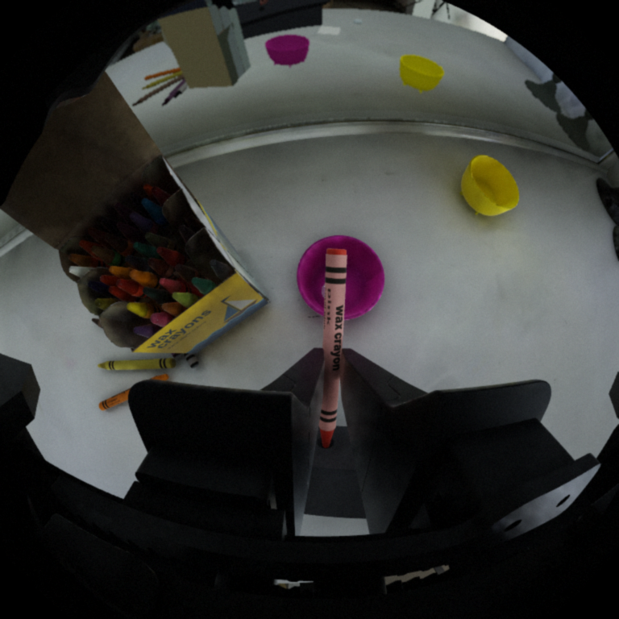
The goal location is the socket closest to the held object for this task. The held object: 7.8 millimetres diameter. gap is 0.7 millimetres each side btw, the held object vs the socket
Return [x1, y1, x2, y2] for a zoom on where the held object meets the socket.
[280, 400, 400, 520]
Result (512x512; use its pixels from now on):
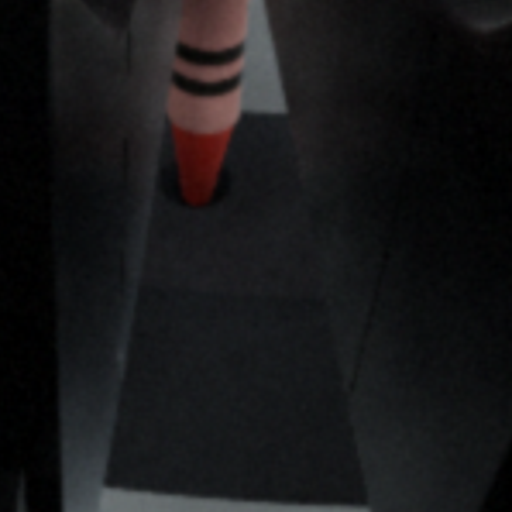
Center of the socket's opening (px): (195, 181)
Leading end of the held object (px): (196, 198)
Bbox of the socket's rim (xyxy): [158, 155, 232, 208]
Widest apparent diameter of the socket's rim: 74 px
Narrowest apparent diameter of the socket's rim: 52 px
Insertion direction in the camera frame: [0.02, 0.95, 0.32]
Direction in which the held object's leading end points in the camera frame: [-0.02, 0.97, 0.24]
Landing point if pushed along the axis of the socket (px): (195, 231)

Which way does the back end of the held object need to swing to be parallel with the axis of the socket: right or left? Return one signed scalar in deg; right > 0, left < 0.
-2

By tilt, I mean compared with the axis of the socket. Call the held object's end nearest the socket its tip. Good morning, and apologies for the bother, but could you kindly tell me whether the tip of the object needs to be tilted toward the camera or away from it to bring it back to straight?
Away

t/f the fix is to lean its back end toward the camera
true

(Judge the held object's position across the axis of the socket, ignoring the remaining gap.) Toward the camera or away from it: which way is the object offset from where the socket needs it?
Toward
